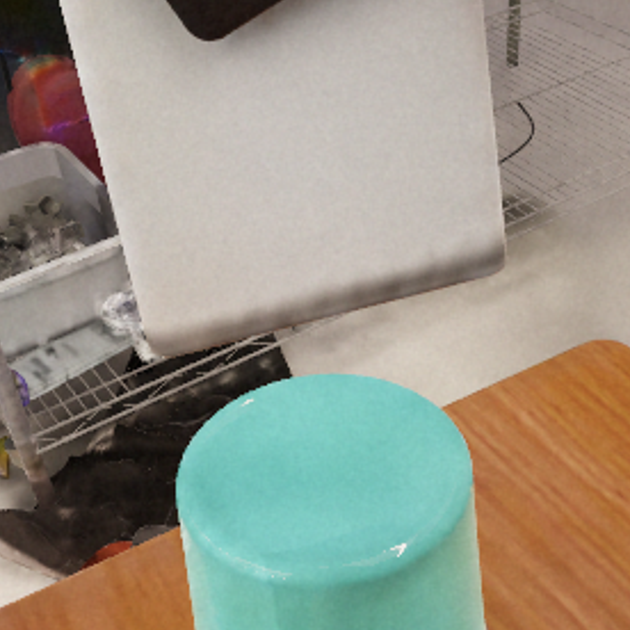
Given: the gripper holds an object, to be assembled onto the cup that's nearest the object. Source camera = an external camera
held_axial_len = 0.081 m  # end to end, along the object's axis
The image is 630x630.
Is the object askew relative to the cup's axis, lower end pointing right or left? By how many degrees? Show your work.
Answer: Lower end at [296, 224]
20 mm back along its center line: [262, 37]
If it were straight, that would be at [275, 34]
The difference has a component of 13.2 px left
At about 10.89 px/mm, that's 13.2 / 10.89 = 1.2 mm
Its top leans asin(1.2 / 20) = 3° that way, so its lower end points right
Answer: Right, 3°

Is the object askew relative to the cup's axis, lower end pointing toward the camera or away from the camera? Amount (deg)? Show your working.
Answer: If it were straight, the object would be seen about 58° from end-on
It's seen about 58° from end-on
Its top leans 58 - 58 = 0°
Answer: 0°

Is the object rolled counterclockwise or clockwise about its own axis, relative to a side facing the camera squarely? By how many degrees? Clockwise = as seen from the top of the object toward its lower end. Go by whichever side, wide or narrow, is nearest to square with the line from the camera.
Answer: Counterclockwise, 6°
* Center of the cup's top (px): [321, 462]
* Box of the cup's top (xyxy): [175, 369, 470, 575]
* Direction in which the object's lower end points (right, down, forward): [0.14, 0.68, 0.72]
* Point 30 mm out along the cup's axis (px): [299, 264]

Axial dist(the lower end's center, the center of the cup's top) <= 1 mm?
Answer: No
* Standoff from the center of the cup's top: 35.1 mm
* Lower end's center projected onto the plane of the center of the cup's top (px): [323, 463]
